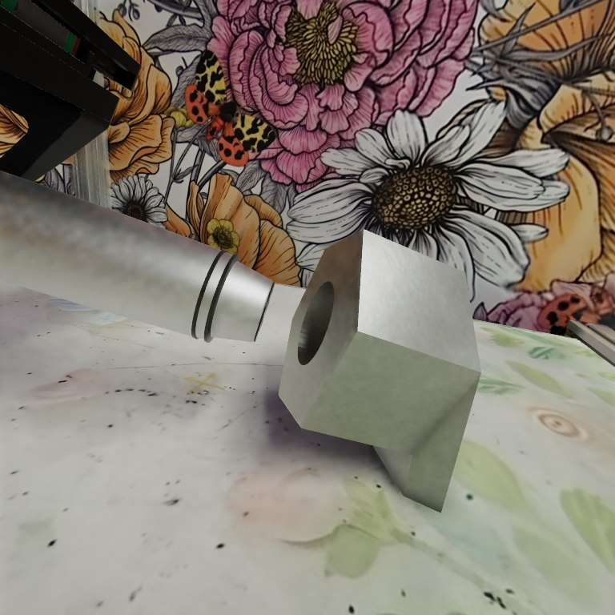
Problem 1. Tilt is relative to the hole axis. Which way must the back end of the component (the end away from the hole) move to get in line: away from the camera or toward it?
Toward it
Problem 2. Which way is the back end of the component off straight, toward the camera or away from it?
Away from the camera, by 9°.
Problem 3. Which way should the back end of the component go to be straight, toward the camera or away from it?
Toward the camera, by 9°.
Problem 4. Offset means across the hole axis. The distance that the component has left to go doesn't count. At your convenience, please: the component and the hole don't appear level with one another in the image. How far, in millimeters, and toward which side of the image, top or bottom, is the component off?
Toward the bottom, 2 mm
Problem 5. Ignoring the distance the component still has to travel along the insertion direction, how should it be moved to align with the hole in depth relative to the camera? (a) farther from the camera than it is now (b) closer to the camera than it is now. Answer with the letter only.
a
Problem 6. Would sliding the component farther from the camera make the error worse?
No
